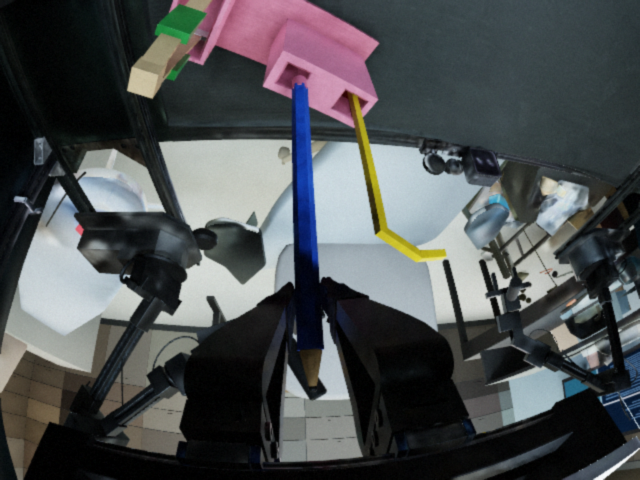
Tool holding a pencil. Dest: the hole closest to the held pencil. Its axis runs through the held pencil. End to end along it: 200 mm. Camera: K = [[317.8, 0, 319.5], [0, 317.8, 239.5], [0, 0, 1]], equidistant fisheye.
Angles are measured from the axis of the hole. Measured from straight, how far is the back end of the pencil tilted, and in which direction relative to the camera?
6°, away from the camera
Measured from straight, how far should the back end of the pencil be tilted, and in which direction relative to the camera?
6°, toward the camera
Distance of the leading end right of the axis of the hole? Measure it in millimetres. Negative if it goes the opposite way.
4.9
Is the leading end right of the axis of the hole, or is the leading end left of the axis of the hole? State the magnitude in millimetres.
4.9 mm right
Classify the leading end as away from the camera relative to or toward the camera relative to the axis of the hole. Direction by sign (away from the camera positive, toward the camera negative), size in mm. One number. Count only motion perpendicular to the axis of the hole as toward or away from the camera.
-0.5
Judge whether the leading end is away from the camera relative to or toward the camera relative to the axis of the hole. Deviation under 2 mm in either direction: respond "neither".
neither
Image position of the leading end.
(299, 80)
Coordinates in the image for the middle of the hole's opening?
(292, 78)
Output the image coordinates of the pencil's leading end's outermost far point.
(299, 86)
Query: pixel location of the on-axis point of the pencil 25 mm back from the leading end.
(300, 100)
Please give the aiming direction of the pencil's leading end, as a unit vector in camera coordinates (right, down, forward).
[-0.06, -0.89, 0.45]
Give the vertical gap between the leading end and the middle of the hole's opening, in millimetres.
4.6
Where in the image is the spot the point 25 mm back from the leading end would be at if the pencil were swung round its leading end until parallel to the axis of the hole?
(299, 97)
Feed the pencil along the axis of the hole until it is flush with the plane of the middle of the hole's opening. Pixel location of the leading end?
(299, 77)
